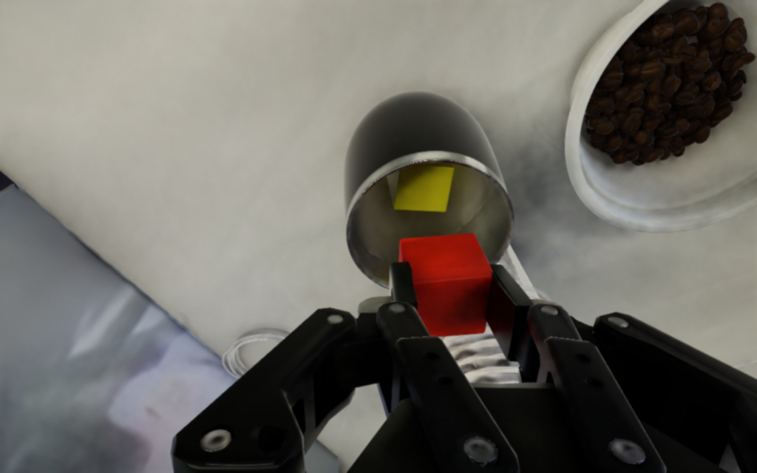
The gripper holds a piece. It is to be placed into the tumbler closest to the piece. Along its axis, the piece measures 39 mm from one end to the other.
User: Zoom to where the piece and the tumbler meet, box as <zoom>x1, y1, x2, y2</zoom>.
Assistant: <zoom>240, 60, 560, 380</zoom>
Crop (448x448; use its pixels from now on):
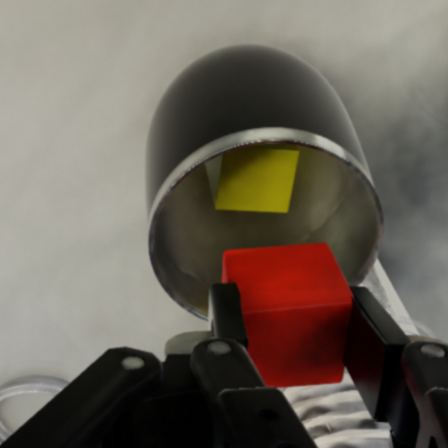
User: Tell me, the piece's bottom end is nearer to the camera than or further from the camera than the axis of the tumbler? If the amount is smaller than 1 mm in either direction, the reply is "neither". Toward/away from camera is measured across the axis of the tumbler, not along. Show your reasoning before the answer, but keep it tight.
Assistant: Leading end at (271, 280), tumbler at (265, 245)
Gap along the axis ≈ 4.7 mm
Pushed straight in, it lands at (269, 272)
Its miss has a component of 27.0 px further from the camera
Scale that way ≈ 2.32 px/mm
Offset = 27.0 / 2.32 = 11.6 mm
Answer: further
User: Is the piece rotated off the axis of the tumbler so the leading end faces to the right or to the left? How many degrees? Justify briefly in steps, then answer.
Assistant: Leading end at (271, 280)
30 mm back along its center line: (284, 338)
If it were straight, that would be at (284, 343)
The difference has a component of 1.2 px to the right
At about 3.37 px/mm, that's 1.2 / 3.37 = 0.4 mm
Its rear end leans asin(0.4 / 30) = 1° that way, so its leading end points to the left
Answer: 1 deg left
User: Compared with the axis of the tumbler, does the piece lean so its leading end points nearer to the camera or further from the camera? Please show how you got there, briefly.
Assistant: Leading end at (271, 280)
30 mm back along its center line: (284, 338)
If it were straight, that would be at (284, 343)
The difference has a component of 3.9 px nearer to the camera
At about 2.39 px/mm, that's 3.9 / 2.39 = 1.6 mm
Its rear end leans asin(1.6 / 30) = 3° that way, so its leading end points further from the camera
Answer: further
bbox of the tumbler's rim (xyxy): [153, 142, 379, 327]
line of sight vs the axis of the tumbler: 36 deg
